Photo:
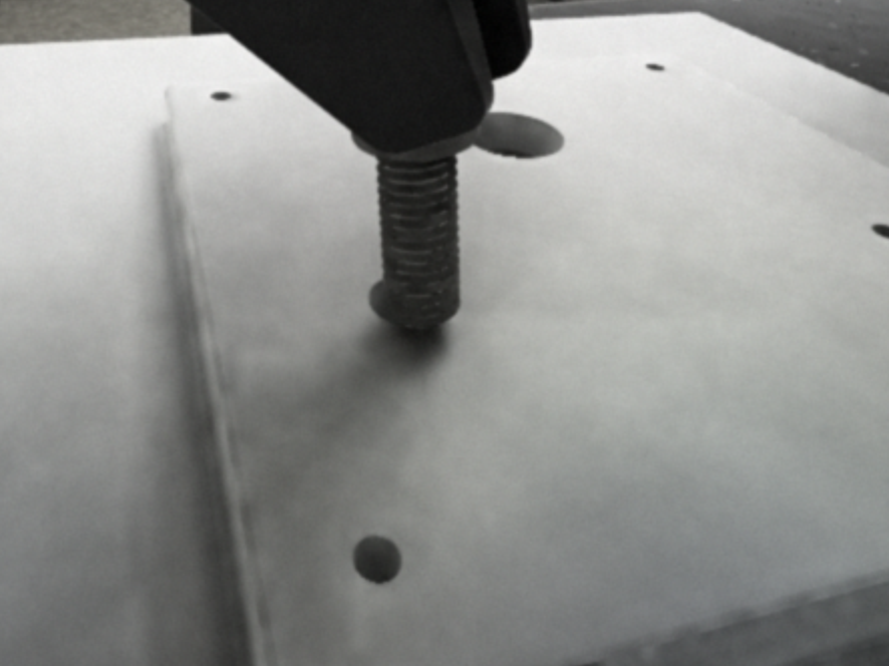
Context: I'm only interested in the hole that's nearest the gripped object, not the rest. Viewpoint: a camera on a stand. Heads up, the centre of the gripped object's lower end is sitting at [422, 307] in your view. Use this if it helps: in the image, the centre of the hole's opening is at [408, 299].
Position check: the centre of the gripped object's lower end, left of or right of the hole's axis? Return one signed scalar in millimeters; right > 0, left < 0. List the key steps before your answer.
Leading end at [422, 307], hole at [408, 299]
Gap along the axis ≈ 2.0 mm
Pushed straight in, it lands at [420, 321]
Its miss has a component of 15.0 px right
Scale that way ≈ 9.03 px/mm
Offset = 15.0 / 9.03 = 1.7 mm
So: 1.7
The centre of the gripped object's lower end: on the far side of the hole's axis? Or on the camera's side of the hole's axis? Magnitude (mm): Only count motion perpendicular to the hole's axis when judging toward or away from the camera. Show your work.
Leading end at [422, 307], hole at [408, 299]
Gap along the axis ≈ 2.0 mm
Pushed straight in, it lands at [420, 321]
Its miss has a component of 20.2 px towards the camera
Scale that way ≈ 5.71 px/mm
Offset = 20.2 / 5.71 = 3.5 mm
So: camera's side, 3.5 mm
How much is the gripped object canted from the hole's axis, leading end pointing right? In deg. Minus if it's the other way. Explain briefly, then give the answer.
Leading end at [422, 307]
10 mm back along its center line: [418, 226]
If it were straight, that would be at [430, 228]
The difference has a component of 11.9 px left
At about 9.72 px/mm, that's 11.9 / 9.72 = 1.2 mm
Its upper end leans asin(1.2 / 10) = 7° that way, so its leading end points right
So: 7
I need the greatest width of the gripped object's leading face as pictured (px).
76 px
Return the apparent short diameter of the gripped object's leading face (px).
46 px
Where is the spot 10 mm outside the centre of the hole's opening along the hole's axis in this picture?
[415, 224]
